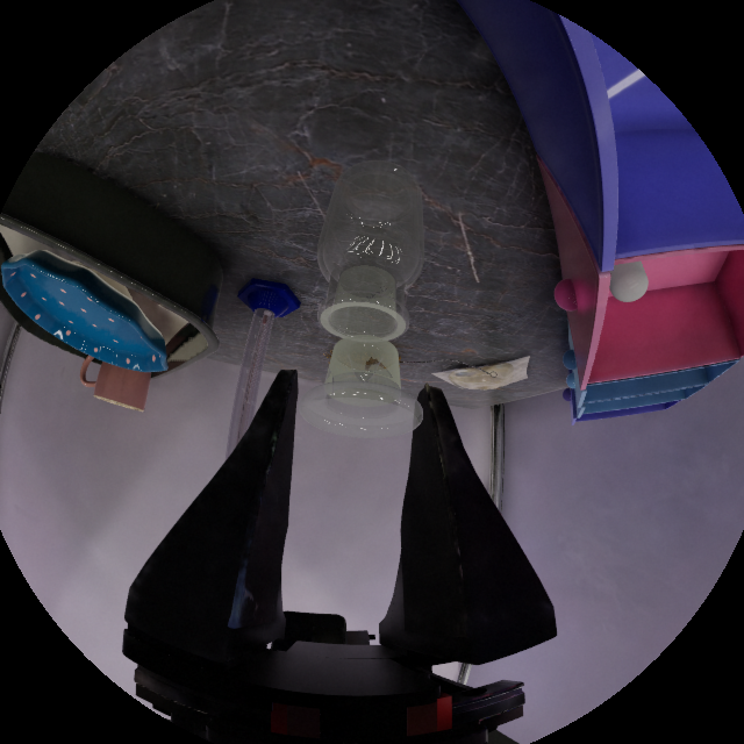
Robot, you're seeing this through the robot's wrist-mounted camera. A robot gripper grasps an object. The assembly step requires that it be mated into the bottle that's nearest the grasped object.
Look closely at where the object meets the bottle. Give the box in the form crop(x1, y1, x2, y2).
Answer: crop(260, 260, 470, 470)
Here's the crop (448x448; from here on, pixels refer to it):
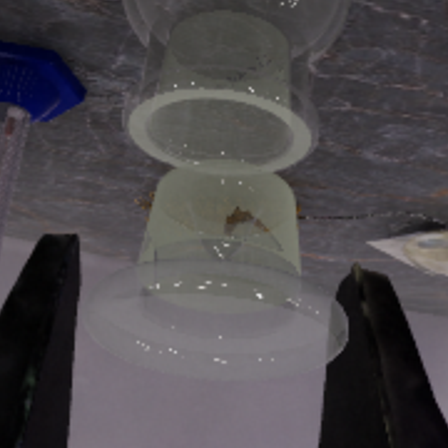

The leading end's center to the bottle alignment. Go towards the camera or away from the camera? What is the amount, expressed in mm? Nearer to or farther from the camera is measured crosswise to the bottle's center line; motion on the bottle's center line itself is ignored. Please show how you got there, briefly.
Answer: Leading end at [225, 201], bottle at [218, 137]
Gap along the axis ≈ 12.9 mm
Pushed straight in, it lands at [232, 130]
Its miss has a component of 7.8 px towards the camera
Scale that way ≈ 2.72 px/mm
Offset = 7.8 / 2.72 = 2.9 mm
=> away, 2.9 mm

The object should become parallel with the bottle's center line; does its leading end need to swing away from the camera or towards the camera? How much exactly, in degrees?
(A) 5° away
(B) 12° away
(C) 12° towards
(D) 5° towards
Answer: C

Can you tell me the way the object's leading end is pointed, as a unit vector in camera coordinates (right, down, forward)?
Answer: [0.06, -0.86, 0.50]
